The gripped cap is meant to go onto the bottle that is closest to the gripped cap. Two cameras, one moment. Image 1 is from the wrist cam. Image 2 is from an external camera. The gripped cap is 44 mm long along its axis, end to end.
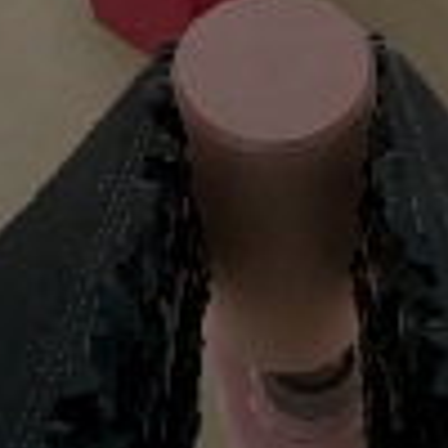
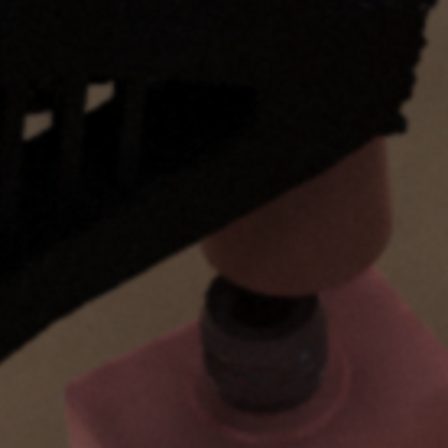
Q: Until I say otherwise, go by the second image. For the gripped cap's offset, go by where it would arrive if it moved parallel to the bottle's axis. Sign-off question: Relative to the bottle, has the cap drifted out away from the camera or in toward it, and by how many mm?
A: Out away from the camera, 3.4 mm
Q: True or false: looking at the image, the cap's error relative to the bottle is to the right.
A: True
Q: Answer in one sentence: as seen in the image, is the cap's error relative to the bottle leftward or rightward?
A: Its error is rightward.
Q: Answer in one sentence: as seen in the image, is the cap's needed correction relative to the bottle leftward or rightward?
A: Its needed correction is leftward.
